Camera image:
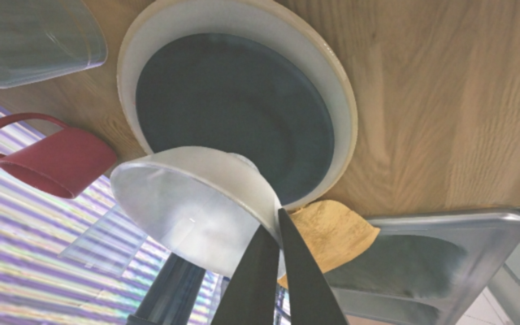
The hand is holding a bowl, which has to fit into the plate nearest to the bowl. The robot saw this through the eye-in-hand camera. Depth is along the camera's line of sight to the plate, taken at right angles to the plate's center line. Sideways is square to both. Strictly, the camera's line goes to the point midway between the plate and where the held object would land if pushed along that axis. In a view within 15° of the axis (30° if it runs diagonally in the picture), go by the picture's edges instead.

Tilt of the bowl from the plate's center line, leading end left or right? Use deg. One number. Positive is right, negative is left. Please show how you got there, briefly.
Leading end at [236, 174]
50 mm back along its center line: [216, 206]
If it were straight, that would be at [221, 209]
The difference has a component of 6.3 px left
At about 1.01 px/mm, that's 6.3 / 1.01 = 6.2 mm
Its tail end leans asin(6.2 / 50) = 7° that way, so its leading end points right
=> 7

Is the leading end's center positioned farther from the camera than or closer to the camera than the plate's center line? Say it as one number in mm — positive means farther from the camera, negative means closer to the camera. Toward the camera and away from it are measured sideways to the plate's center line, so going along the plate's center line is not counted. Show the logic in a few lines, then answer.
Leading end at [236, 174], plate at [233, 157]
Gap along the axis ≈ 6.0 mm
Pushed straight in, it lands at [238, 170]
Its miss has a component of 10.0 px farther from the camera
Scale that way ≈ 0.56 px/mm
Offset = 10.0 / 0.56 = 17.9 mm
=> 17.9

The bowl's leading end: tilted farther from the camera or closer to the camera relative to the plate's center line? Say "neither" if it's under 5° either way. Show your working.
If it were straight, the bowl would be seen about 50° from end-on
It's seen about 48° from end-on
Its tail end leans 50 - 48 = 2° closer to the camera, so its leading end points farther from the camera
=> neither

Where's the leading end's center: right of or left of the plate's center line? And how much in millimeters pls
right, 12.5 mm

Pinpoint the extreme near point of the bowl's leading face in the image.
[245, 156]

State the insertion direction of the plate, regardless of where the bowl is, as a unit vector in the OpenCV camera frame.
[0.20, -0.65, 0.73]

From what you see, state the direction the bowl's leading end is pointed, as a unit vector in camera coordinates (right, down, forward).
[0.29, -0.58, 0.76]
